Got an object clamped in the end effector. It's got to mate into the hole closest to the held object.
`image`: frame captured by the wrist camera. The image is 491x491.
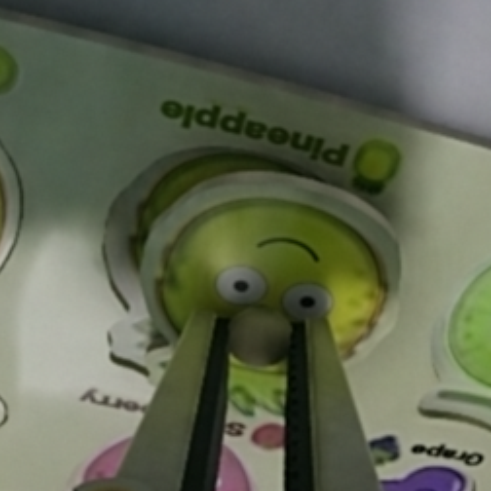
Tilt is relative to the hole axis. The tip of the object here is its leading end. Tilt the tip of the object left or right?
Left
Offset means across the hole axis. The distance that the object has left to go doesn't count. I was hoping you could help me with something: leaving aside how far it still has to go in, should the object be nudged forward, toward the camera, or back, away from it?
back
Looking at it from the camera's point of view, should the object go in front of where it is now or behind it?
behind
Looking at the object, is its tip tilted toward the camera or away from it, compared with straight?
toward
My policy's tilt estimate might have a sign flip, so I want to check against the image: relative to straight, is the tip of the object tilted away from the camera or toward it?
The tip is tilted toward the camera.
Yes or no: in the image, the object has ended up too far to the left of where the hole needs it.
No
